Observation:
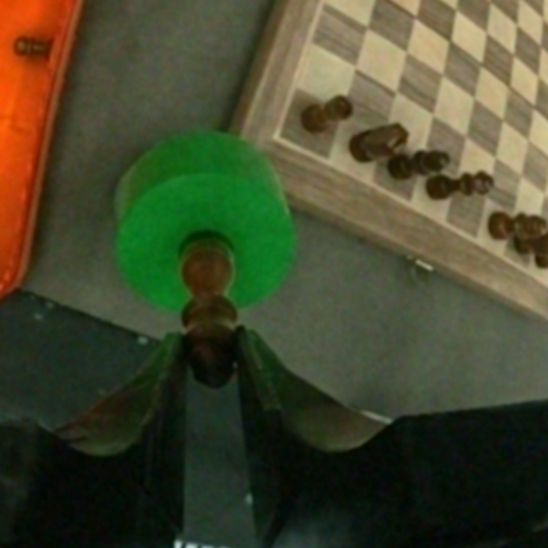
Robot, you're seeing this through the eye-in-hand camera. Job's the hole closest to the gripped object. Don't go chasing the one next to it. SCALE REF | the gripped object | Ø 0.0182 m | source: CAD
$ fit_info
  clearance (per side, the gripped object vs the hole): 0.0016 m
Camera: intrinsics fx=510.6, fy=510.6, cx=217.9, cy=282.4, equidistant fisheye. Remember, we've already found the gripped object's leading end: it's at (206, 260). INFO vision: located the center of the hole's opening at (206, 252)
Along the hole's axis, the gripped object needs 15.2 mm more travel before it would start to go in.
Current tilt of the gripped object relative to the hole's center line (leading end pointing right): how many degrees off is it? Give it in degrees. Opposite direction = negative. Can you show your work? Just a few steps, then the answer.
Leading end at (206, 260)
50 mm back along its center line: (211, 365)
If it were straight, that would be at (214, 373)
The difference has a component of 2.1 px left
At about 3.65 px/mm, that's 2.1 / 3.65 = 0.6 mm
Its rear end leans asin(0.6 / 50) = 1° that way, so its leading end points right
Answer: 1
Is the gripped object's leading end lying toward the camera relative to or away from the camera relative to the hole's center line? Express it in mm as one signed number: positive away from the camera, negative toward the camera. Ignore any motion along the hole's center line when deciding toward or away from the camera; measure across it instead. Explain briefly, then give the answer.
Leading end at (206, 260), hole at (206, 252)
Gap along the axis ≈ 15.2 mm
Pushed straight in, it lands at (205, 234)
Its miss has a component of 18.4 px toward the camera
Scale that way ≈ 2.12 px/mm
Offset = 18.4 / 2.12 = 8.7 mm
Answer: -8.7
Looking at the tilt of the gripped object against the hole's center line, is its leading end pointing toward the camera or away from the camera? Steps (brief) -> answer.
If it were straight, the gripped object would be seen about 39° from end-on
It's seen about 35° from end-on
Its rear end leans 39 - 35 = 4° toward the camera, so its leading end points away from the camera
Answer: away
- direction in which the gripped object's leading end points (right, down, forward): [-0.04, -0.60, 0.80]
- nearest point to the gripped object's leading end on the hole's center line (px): (207, 279)
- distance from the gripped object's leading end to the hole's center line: 8.7 mm
